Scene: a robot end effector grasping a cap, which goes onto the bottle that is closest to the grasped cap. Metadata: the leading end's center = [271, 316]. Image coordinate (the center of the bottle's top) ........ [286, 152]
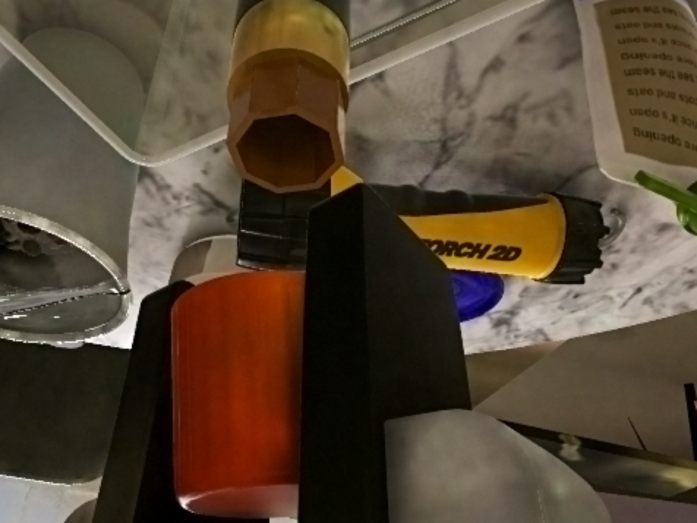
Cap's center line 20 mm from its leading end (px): [273, 490]
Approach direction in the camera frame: [0.04, -0.83, 0.55]
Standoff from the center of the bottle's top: 33.6 mm
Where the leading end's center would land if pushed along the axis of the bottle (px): [285, 123]
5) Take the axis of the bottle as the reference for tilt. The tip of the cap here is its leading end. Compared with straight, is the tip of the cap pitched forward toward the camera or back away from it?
The tip is pitched forward toward the camera.
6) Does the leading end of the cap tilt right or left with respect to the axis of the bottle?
Left
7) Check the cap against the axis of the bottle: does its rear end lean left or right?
Right
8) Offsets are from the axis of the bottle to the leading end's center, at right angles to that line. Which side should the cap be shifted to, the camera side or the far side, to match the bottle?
The far side, 5.9 mm.
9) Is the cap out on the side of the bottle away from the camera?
No
